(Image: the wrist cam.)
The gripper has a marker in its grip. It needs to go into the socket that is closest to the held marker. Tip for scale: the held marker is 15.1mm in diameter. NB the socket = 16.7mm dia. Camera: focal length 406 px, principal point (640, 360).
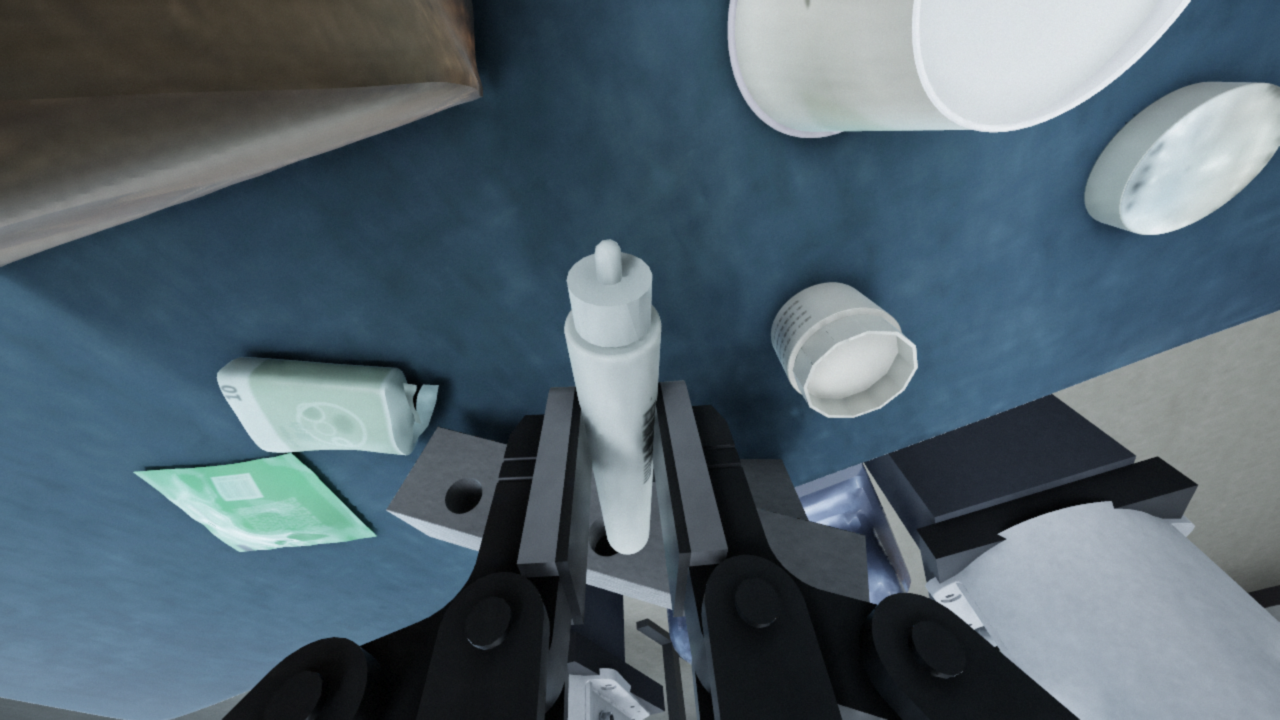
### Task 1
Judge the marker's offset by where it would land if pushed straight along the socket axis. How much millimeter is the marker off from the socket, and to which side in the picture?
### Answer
10 mm to the right
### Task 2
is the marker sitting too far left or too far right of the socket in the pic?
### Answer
too far right
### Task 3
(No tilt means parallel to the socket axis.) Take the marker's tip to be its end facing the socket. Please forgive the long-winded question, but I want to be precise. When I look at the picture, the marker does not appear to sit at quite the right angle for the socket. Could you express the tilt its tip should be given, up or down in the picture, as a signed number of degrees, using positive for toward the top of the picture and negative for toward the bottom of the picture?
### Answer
+3°
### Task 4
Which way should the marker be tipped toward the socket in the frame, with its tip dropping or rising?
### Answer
rising
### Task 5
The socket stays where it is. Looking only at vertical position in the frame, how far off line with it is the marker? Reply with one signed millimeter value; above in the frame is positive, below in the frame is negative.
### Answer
-7 mm
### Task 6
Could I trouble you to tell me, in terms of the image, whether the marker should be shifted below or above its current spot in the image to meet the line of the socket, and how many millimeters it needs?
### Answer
Above, 7 mm
